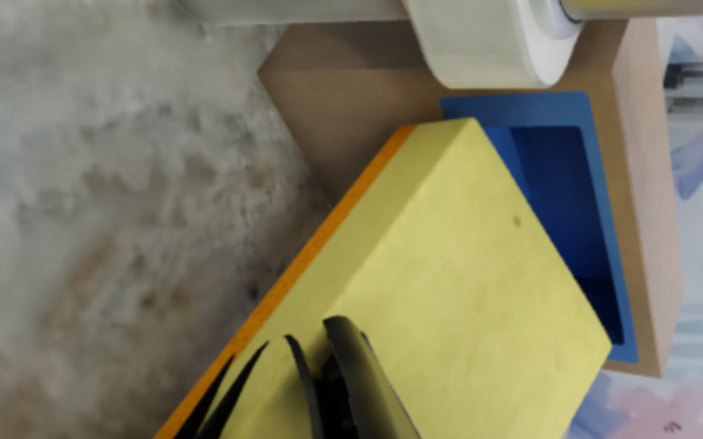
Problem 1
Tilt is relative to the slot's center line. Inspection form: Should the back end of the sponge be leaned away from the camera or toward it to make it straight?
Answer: The back end should be leaned 7° toward the camera.

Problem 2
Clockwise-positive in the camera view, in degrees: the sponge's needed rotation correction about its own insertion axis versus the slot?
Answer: 14°

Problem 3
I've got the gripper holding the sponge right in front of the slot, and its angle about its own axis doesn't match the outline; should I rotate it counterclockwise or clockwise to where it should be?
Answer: Rotate it 14° clockwise.

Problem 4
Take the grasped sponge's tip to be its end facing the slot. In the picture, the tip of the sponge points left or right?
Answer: right

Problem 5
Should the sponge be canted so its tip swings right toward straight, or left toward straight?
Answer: Left

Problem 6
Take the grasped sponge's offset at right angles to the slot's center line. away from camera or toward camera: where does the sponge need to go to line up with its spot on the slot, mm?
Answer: away from camera, 5 mm

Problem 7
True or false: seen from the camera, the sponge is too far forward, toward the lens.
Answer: True

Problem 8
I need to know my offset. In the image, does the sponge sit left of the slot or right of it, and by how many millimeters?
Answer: Left of it, 8 mm
